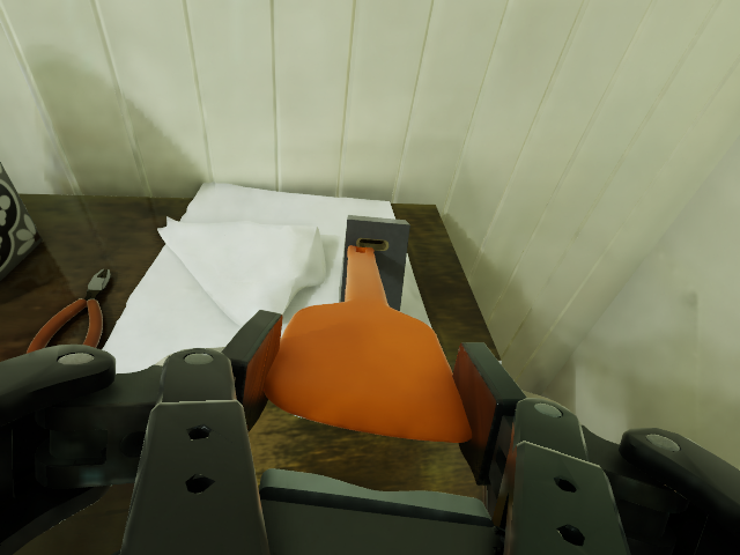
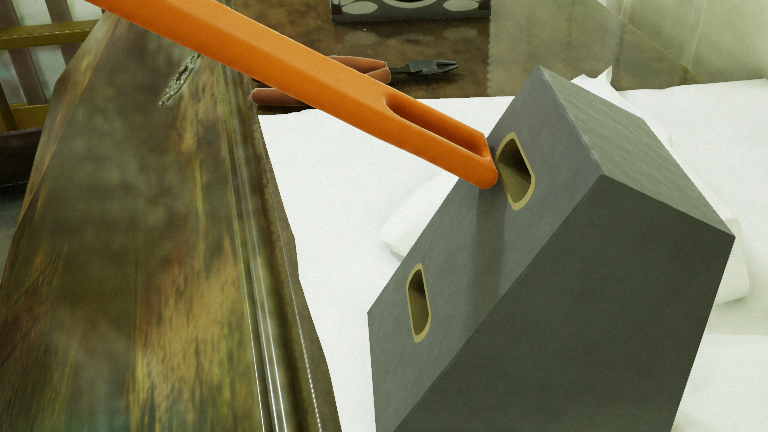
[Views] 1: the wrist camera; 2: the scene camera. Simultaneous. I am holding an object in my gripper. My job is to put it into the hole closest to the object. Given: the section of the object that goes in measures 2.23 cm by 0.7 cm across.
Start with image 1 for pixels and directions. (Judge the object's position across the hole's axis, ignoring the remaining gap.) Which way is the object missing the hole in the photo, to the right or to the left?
It's missing it to the left.

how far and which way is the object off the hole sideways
10.0 mm left

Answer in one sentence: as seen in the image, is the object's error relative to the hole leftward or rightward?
Its error is leftward.

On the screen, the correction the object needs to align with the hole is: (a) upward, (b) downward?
(a) upward

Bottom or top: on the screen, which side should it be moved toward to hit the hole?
top
